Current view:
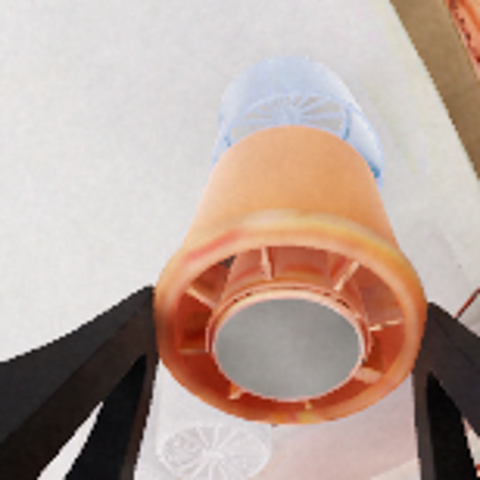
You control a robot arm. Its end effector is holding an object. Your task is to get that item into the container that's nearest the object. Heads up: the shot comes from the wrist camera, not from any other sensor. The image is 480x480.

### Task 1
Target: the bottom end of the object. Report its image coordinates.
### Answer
(291, 204)

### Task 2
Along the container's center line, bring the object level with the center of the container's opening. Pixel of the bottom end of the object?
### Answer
(286, 175)

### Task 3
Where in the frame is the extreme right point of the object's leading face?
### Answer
(377, 191)

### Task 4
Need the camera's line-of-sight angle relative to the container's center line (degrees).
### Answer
26°

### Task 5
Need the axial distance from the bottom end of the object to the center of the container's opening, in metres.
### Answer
0.0198 m

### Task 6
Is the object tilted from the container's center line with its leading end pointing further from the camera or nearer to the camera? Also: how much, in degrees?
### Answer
0°

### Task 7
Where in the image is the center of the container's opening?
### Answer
(299, 175)

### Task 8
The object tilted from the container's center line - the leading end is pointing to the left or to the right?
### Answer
Right

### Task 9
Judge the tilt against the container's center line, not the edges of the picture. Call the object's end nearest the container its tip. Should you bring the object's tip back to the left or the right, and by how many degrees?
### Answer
The left, 6°

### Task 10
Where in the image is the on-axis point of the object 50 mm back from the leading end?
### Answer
(289, 323)

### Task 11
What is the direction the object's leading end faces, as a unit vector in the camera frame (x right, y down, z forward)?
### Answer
[0.04, -0.38, 0.93]
